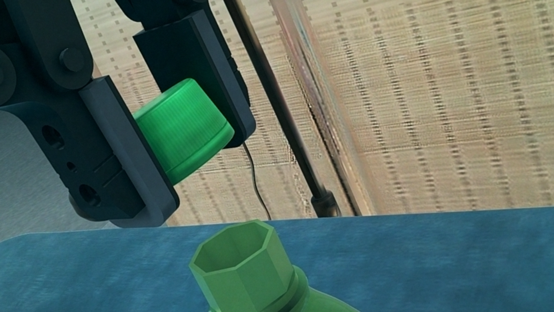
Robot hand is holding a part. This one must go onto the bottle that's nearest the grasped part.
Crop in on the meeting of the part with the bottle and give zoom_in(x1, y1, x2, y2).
zoom_in(10, 0, 320, 310)
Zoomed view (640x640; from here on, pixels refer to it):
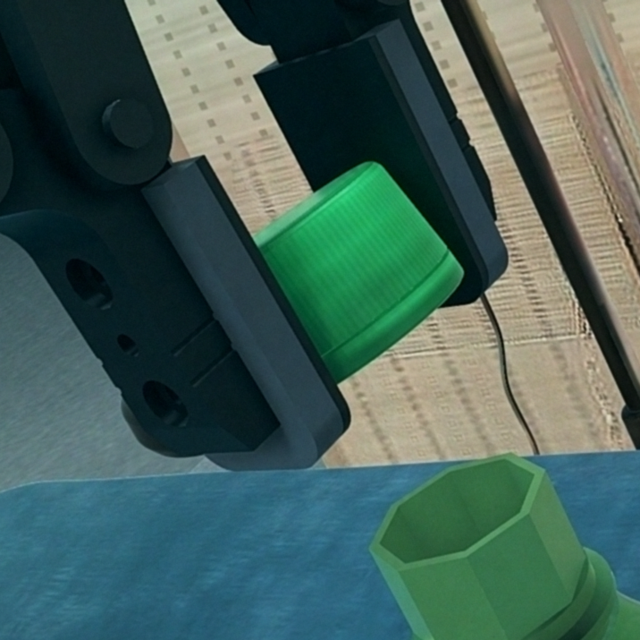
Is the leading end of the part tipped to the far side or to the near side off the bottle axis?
Near side
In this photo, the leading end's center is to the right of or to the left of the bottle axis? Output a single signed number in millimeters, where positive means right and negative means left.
-0.7
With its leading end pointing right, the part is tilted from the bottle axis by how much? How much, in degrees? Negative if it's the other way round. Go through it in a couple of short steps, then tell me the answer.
Leading end at (366, 341)
10 mm back along its center line: (319, 278)
If it were straight, that would be at (332, 273)
The difference has a component of 13.4 px left
At about 8.05 px/mm, that's 13.4 / 8.05 = 1.7 mm
Its upper end leans asin(1.7 / 10) = 10° that way, so its leading end points right
Answer: +10
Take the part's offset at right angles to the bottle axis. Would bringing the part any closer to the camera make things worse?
No
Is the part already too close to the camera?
No
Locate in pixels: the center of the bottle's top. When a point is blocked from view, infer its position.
(456, 509)
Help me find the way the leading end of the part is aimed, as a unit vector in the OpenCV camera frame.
[0.56, 0.80, 0.22]
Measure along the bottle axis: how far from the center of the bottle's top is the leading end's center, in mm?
25.0 mm
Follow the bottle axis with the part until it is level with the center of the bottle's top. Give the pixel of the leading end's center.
(446, 498)
